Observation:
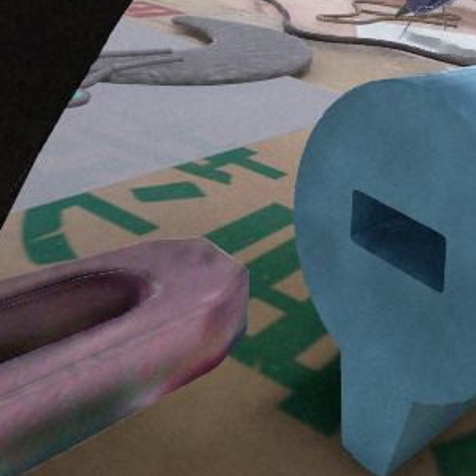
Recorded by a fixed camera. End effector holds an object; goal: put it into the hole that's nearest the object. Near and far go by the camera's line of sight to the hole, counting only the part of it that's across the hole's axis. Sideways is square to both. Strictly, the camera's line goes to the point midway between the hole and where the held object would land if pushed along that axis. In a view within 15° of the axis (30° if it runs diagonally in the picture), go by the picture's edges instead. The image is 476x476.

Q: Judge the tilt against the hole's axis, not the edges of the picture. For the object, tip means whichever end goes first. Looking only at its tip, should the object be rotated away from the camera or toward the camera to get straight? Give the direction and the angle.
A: Away from the camera, 2°
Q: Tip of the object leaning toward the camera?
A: Yes
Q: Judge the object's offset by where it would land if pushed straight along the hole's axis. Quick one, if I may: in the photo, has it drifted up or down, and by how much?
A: Up, 3.2 mm
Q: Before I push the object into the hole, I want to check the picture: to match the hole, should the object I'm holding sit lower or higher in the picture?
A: lower
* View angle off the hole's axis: 46°
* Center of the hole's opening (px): [395, 238]
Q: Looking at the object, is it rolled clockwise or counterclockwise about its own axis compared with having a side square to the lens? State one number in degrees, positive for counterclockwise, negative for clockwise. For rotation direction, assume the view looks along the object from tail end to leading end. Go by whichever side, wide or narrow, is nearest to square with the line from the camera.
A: -36
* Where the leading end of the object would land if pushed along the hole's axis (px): [384, 220]
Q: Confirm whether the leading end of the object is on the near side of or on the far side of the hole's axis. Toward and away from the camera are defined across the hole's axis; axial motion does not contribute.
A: Far side
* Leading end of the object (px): [227, 281]
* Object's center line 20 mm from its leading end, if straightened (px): [52, 348]
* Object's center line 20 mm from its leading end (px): [49, 350]
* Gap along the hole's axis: 28.0 mm
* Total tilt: 2°
